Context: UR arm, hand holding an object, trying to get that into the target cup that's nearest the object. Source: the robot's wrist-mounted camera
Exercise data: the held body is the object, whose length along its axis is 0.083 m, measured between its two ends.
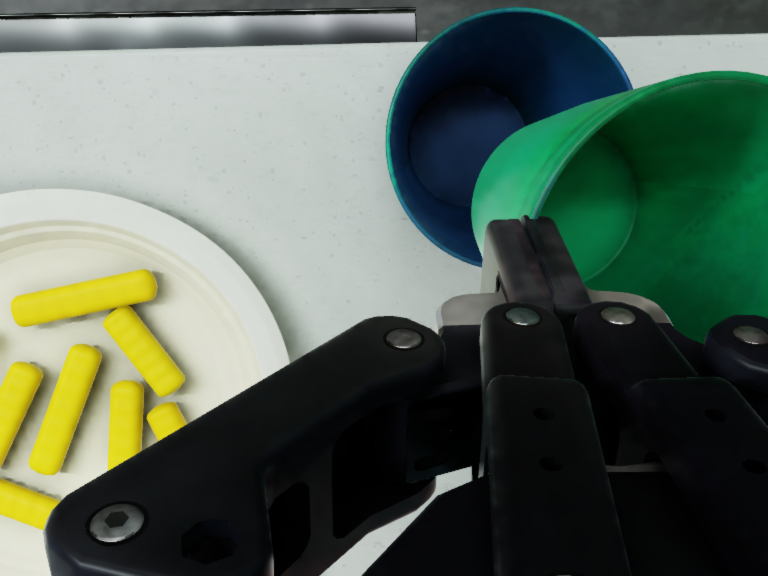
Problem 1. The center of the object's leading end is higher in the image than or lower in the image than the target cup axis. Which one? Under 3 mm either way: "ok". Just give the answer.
lower
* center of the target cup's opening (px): (515, 142)
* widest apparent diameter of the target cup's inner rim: 256 px
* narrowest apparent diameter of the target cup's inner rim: 244 px

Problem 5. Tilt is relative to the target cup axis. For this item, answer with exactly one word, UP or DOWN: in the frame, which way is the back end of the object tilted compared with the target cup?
DOWN
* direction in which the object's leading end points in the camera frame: [-0.17, -0.25, 0.95]
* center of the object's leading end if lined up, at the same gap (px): (525, 141)
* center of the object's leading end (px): (555, 207)
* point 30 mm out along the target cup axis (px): (541, 139)
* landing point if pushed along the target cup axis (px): (544, 204)
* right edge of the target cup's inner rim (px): (638, 142)
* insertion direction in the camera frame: [-0.08, -0.15, 0.99]

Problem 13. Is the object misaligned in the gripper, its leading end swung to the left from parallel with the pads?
yes

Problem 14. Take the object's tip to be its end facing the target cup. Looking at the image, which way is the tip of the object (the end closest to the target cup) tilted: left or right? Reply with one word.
left

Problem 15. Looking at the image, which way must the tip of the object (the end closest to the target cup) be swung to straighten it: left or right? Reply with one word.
right
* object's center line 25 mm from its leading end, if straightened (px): (582, 212)
